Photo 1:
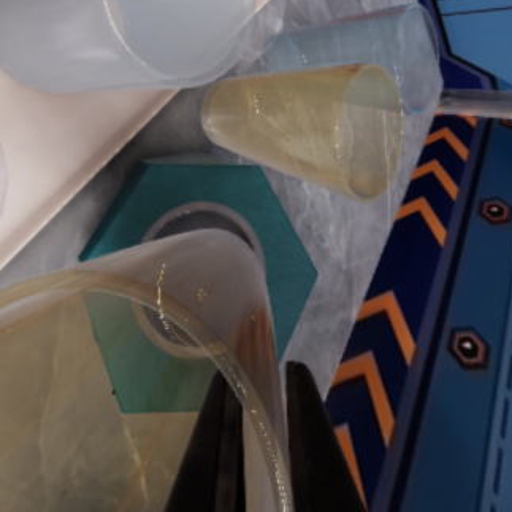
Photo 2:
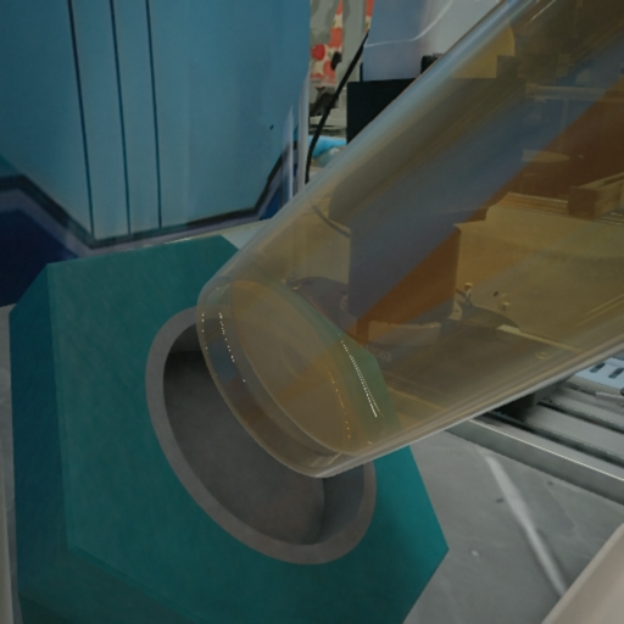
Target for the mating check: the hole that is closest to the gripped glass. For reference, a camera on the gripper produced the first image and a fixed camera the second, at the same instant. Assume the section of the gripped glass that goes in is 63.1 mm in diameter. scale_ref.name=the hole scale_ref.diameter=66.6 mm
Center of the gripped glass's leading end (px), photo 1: [210, 289]
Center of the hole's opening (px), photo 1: [198, 274]
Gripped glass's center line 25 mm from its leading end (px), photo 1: [200, 306]
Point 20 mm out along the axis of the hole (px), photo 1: [196, 281]
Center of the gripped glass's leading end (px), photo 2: [276, 373]
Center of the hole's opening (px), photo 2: [272, 421]
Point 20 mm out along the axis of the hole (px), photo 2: [322, 382]
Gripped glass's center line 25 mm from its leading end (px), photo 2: [352, 323]
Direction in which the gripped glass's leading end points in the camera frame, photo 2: [-0.77, 0.53, 0.37]
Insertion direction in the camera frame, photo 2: [-0.65, 0.57, 0.50]
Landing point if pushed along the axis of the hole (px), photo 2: [254, 392]
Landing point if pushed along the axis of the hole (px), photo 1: [211, 285]
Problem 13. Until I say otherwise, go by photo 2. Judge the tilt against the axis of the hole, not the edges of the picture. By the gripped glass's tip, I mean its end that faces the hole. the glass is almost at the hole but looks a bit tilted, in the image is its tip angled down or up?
its tip is angled up.
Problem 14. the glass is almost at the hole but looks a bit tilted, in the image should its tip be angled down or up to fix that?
its tip should be angled down.
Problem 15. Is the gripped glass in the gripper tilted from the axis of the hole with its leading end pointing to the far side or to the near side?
Near side
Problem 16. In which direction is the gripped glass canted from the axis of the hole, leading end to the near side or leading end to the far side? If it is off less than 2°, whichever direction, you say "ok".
Near side
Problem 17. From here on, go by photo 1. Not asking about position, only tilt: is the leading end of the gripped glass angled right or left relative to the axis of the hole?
Right
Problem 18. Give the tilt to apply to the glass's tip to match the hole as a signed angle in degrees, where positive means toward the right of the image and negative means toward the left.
-9°
